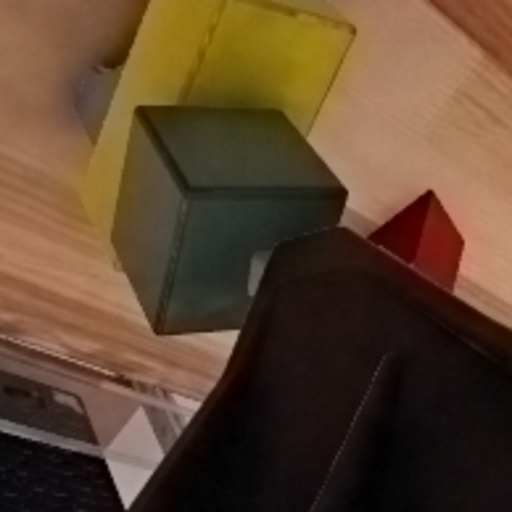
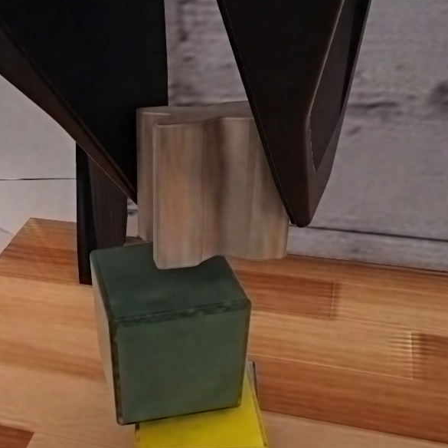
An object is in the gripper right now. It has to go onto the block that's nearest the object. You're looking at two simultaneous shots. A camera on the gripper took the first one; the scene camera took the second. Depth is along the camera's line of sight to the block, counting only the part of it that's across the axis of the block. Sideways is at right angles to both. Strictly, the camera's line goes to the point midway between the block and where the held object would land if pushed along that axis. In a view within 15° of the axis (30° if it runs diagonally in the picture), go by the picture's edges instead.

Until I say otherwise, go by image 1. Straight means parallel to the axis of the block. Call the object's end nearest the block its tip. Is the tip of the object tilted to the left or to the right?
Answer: The tip is tilted to the left.
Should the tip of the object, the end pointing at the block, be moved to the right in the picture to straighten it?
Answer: Yes
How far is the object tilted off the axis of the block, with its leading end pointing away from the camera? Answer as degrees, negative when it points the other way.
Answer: +7.9
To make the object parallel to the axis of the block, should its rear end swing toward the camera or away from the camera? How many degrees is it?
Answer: 7.9° away
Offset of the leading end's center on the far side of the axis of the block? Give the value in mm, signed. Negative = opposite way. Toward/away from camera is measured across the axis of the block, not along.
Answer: +8.1
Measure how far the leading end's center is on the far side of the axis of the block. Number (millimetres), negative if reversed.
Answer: +8.1
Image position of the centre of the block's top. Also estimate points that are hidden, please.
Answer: [252, 266]
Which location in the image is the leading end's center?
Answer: [306, 314]
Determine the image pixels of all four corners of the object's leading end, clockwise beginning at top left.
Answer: [250, 250], [382, 244], [355, 370], [228, 385]
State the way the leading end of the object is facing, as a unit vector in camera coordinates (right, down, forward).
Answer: [-0.51, -0.44, 0.74]
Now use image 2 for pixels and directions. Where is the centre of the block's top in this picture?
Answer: [165, 273]
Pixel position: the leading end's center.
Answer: [207, 245]
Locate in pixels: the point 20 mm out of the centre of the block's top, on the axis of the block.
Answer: [166, 184]
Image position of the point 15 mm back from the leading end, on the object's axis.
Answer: [210, 168]
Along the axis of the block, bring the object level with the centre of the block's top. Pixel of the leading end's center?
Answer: [205, 279]
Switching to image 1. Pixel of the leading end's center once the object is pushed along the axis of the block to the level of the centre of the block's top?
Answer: [286, 284]
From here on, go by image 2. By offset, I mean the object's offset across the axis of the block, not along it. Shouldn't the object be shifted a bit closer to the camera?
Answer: No
